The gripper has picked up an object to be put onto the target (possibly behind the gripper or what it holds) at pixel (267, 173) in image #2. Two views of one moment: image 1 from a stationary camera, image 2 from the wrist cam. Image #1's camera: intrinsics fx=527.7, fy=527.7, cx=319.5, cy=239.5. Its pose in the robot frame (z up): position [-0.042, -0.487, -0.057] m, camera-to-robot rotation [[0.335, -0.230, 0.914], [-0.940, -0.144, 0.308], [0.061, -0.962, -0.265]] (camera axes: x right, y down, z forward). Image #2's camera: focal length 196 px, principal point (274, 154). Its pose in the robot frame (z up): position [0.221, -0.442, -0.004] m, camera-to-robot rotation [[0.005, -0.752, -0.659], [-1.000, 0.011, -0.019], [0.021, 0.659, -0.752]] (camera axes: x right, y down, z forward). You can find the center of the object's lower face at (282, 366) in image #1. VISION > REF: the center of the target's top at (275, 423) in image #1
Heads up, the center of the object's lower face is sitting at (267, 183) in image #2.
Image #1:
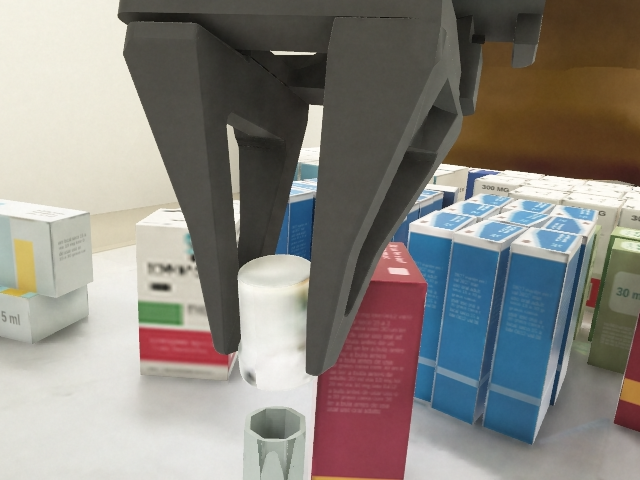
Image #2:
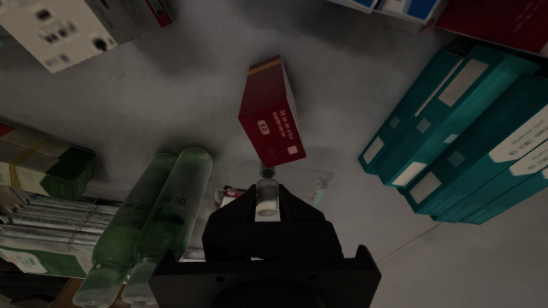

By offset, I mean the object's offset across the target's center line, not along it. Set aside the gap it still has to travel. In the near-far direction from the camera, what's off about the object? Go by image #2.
It's too near the camera.
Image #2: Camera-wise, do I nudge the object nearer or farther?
farther
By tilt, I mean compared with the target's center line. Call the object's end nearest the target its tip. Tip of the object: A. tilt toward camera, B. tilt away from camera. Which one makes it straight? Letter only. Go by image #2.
B
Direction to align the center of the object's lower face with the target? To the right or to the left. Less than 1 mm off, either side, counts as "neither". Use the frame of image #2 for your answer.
neither
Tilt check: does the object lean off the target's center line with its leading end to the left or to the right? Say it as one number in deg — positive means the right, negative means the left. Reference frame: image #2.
1
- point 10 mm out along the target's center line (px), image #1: (277, 390)
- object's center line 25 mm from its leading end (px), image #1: (277, 285)
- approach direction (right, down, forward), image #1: [-0.06, 0.96, 0.26]
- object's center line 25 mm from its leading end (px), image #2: (267, 208)
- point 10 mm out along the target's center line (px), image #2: (267, 180)
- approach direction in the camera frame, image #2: [-0.02, -0.66, 0.75]
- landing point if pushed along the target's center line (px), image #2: (267, 171)
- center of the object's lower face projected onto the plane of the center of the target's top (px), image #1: (280, 417)
